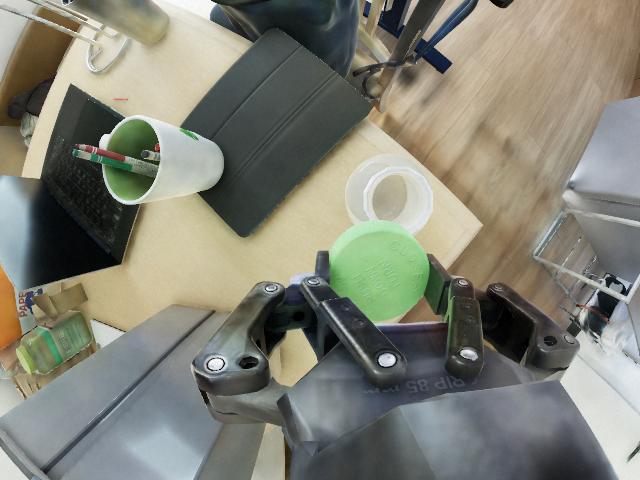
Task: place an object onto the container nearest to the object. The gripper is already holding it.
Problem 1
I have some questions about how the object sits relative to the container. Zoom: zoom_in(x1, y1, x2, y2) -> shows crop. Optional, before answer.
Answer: zoom_in(250, 140, 520, 410)
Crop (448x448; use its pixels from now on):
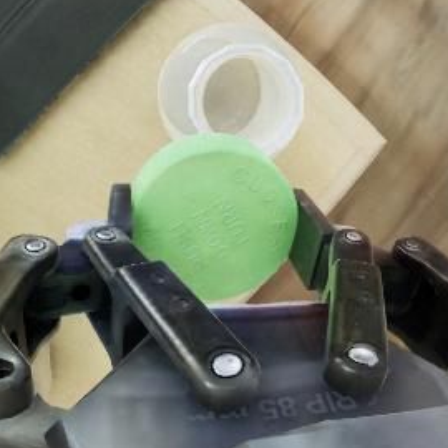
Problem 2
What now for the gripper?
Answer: Swing the object's tail end 3 degrees left and 9 degrees toward the top of the picture, pivoting on its leading end. Move the object 21 mm right and 37 mm toward the top of the picture. Then guide it straight on.
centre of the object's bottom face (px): [207, 208]
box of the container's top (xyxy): [190, 43, 303, 160]
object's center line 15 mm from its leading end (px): [214, 228]
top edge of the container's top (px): [249, 42]
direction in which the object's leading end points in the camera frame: [0.03, -0.35, 0.93]
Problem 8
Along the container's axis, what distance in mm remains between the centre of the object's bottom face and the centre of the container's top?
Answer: Hard to tell from nearly end-on: about 29 to 50 mm. A side view would help.
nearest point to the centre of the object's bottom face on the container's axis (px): [269, 109]
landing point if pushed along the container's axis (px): [198, 184]
